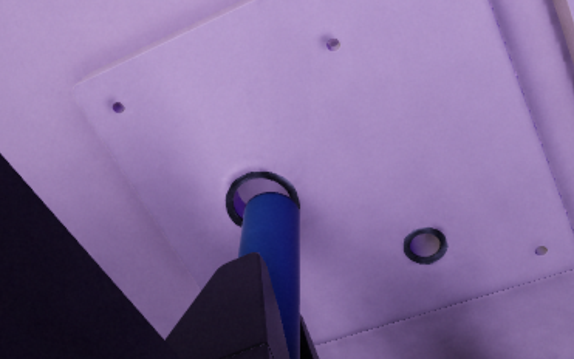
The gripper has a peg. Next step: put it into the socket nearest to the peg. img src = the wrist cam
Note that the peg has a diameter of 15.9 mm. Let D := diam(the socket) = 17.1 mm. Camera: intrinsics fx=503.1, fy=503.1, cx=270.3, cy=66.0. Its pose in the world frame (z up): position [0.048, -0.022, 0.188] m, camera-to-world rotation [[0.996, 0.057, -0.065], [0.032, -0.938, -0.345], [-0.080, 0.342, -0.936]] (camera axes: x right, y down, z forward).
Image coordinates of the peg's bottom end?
[272, 212]
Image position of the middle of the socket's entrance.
[261, 203]
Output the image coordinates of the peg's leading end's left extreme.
[244, 209]
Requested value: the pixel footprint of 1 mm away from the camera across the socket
2.9
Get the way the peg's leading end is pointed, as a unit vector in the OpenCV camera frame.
[0.05, -0.44, 0.90]
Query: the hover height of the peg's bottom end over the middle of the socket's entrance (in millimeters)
3.5
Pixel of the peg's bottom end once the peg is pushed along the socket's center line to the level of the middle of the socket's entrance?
[273, 205]
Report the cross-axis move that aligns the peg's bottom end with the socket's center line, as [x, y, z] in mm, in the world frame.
[-3.3, 0.2, 0.0]
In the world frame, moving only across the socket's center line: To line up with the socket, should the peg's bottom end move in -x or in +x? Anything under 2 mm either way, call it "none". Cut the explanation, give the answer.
-x
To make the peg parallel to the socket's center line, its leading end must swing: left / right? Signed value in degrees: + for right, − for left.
2
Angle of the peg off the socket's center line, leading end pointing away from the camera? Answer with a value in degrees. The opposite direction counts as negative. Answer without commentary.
-6
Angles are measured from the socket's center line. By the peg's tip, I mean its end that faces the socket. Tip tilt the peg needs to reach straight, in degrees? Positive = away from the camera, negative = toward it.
+6°
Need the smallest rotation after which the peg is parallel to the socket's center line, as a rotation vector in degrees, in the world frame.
[-6, -2, 0]
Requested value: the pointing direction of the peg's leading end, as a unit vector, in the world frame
[-0.03, 0.11, -0.99]
